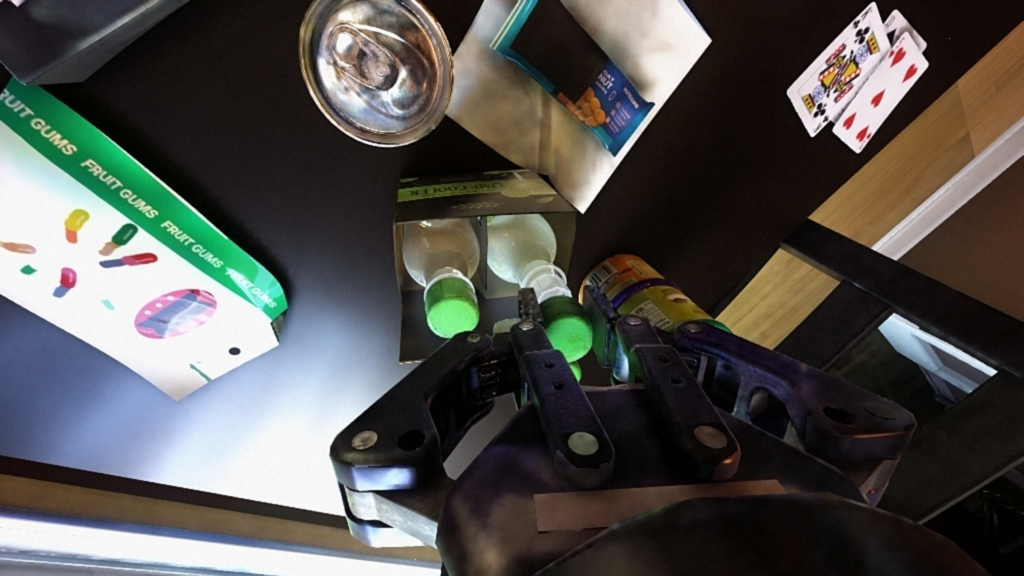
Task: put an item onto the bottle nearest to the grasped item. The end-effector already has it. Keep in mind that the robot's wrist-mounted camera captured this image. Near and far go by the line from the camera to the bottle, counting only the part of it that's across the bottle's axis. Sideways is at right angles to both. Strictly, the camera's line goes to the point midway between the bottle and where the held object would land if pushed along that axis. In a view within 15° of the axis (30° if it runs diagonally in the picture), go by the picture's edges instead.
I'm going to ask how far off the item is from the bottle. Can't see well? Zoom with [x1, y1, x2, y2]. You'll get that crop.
[510, 270, 610, 370]
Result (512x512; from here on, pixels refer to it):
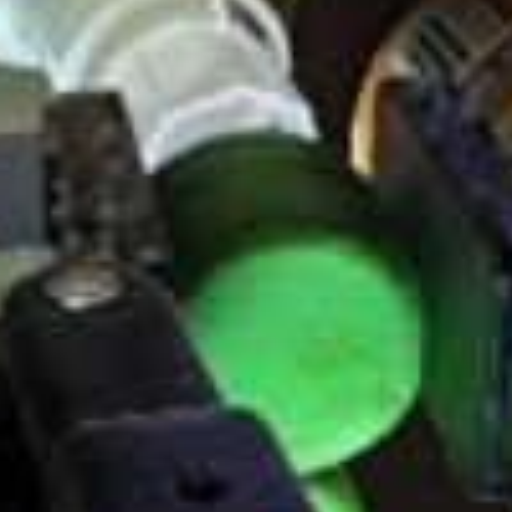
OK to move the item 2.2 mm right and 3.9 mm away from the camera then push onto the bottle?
Not yet. Tilt the item's rear end 5° right and 12° away from the camera, pivoting on its leading end. Then make that move, and guide it straight on.
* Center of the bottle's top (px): (227, 173)
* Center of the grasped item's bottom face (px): (249, 256)
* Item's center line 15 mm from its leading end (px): (280, 341)
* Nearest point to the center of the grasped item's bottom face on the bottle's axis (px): (286, 271)
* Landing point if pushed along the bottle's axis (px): (192, 158)
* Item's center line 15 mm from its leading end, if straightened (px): (309, 358)
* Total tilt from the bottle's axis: 13°
